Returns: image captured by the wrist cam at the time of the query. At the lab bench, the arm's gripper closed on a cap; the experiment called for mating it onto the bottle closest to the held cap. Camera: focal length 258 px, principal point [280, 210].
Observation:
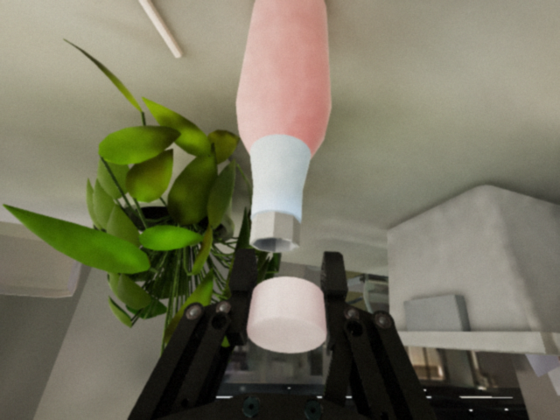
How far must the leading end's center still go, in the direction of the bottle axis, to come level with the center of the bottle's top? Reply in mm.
25.6 mm

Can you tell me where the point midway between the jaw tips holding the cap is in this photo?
[288, 269]

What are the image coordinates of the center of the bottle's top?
[274, 245]

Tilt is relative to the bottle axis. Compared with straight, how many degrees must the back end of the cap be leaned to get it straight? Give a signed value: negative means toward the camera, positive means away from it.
+23.9°

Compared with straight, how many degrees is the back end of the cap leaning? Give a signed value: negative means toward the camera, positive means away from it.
-23.9°

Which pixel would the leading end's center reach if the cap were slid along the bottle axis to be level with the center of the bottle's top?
[290, 240]

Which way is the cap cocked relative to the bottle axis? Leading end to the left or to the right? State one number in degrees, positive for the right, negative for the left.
0.7

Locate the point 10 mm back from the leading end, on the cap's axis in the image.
[287, 321]

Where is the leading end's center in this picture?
[287, 298]

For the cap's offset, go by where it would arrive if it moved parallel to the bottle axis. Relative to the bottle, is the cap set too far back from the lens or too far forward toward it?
Too far forward toward the lens, 9.1 mm.

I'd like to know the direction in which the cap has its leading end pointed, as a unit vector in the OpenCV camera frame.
[0.06, -0.64, 0.77]
